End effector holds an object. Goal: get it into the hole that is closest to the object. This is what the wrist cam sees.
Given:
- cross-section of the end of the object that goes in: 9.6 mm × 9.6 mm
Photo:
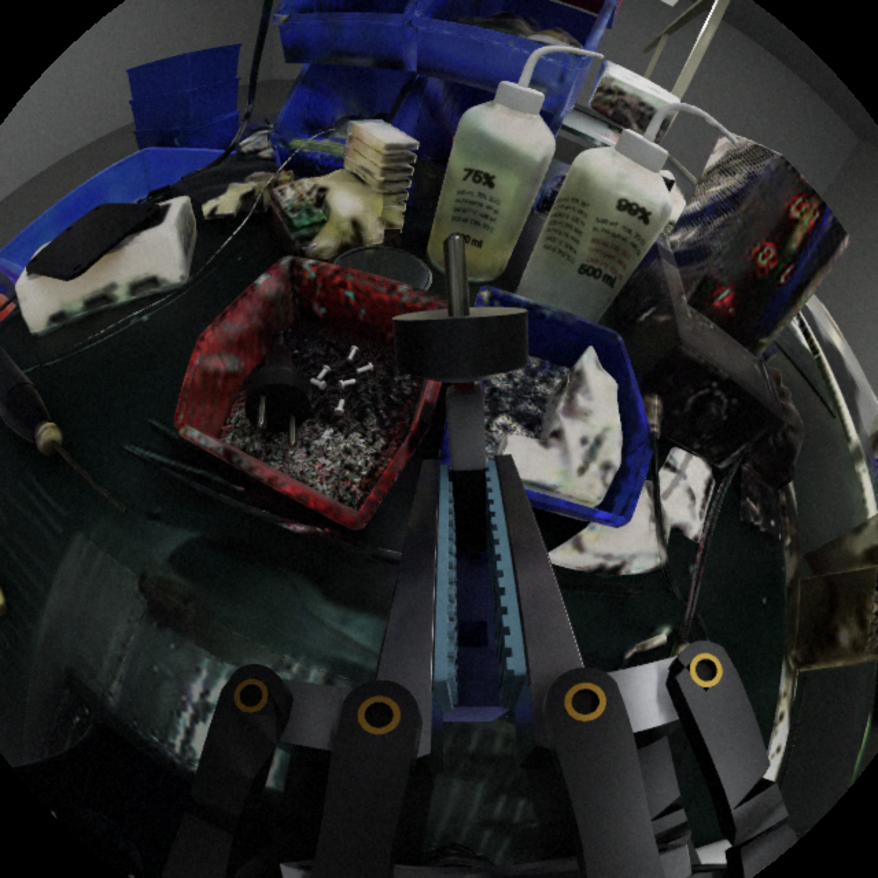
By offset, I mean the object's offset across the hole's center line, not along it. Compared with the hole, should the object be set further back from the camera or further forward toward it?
Further back

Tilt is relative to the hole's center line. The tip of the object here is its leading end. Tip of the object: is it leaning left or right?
Right.

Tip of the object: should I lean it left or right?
Left.

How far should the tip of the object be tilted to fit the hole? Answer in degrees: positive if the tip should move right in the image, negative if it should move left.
-12°

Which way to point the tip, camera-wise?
Away from the camera.

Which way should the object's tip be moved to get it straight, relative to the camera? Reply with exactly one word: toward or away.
away
